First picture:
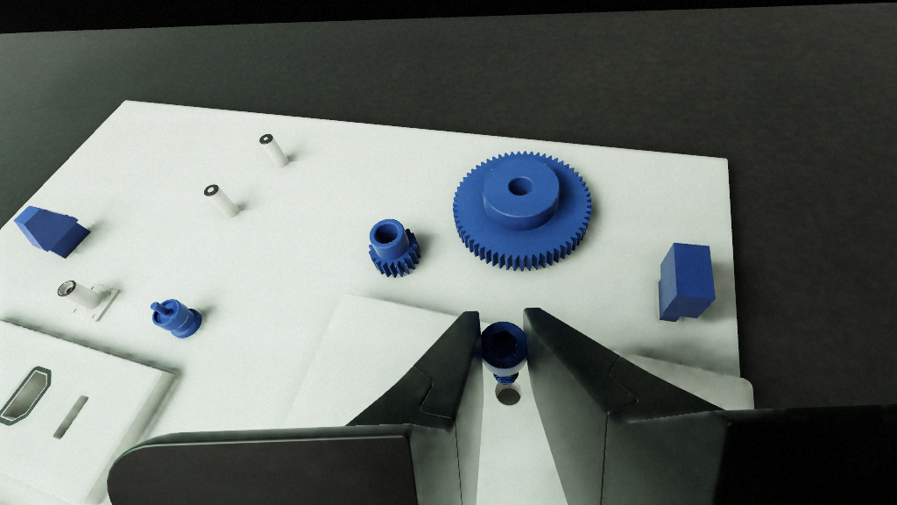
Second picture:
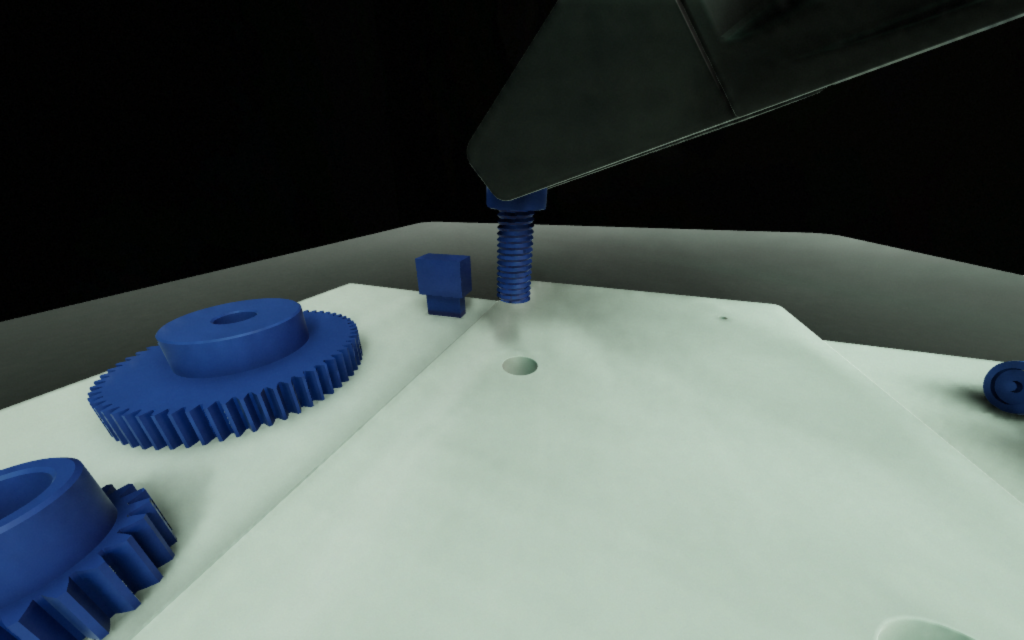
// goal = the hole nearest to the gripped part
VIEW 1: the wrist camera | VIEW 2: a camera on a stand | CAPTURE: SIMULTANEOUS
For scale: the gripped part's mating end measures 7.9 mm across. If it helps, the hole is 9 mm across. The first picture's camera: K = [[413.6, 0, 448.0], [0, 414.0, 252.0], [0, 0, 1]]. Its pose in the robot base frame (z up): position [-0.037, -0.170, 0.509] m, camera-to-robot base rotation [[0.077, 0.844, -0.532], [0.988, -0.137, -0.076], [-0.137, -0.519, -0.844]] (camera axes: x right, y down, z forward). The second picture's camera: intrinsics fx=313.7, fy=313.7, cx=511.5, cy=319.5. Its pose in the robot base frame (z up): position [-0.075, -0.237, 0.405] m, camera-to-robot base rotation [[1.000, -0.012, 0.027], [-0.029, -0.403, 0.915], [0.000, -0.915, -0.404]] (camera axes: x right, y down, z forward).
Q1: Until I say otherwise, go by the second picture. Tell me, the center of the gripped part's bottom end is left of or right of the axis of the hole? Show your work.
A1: Bottom at (513, 297), hole at (519, 364)
Gap along the axis ≈ 18.7 mm
Pushed straight in, it lands at (513, 365)
Its miss has a component of 6.7 px left
Scale that way ≈ 3.85 px/mm
Offset = 6.7 / 3.85 = 1.7 mm
Final answer: left
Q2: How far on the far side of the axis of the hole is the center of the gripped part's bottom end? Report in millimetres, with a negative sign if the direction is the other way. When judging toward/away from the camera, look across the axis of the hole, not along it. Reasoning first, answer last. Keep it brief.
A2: The second picture: bottom at (513, 297), hole at (519, 364)
The first picture: bottom at (505, 371), hole at (508, 391)
Let g be the gap along the axis, d the offset away from the second picture's camera, and s the offset to the right in the second picture
s ≈ -1.7 mm
In the second picture it looks 15.6 mm out along the axis: 0.85 g + 0.53 d + 0.01 s = 15.6
In the first picture it looks -0.5 mm across the axis (right is positive): 1.0 d + 0.05 s = -0.5
Solving: g = 18.6 mm, d = -0.4 mm
Final answer: -0.4
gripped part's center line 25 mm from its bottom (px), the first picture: (503, 347)
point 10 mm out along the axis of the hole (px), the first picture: (508, 384)
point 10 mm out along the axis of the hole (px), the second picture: (520, 330)
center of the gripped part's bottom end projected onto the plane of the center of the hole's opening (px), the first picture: (506, 386)
